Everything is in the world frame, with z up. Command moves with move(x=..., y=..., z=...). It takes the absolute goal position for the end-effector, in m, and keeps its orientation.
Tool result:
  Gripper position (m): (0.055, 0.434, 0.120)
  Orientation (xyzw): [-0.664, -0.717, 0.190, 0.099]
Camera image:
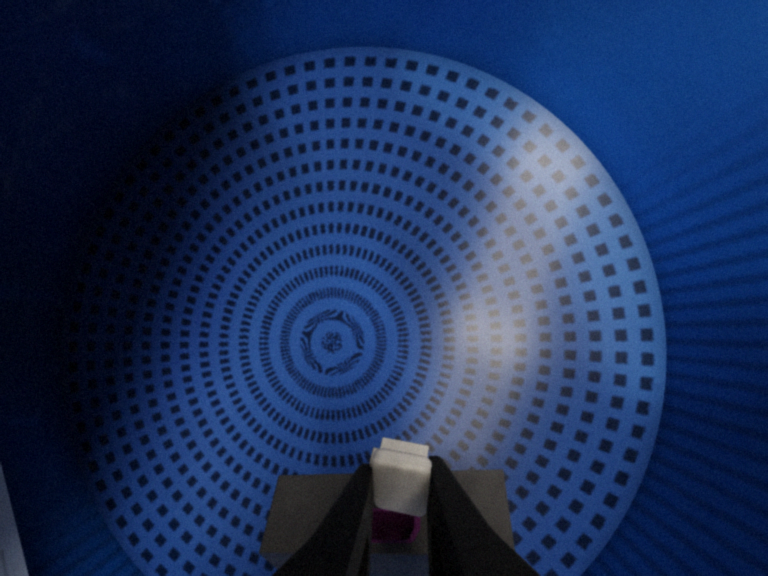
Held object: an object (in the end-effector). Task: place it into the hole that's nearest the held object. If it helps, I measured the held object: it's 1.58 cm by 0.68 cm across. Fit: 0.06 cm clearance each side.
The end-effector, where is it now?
(0.055, 0.434, 0.120)
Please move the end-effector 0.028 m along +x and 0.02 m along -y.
move(x=0.083, y=0.414, z=0.120)
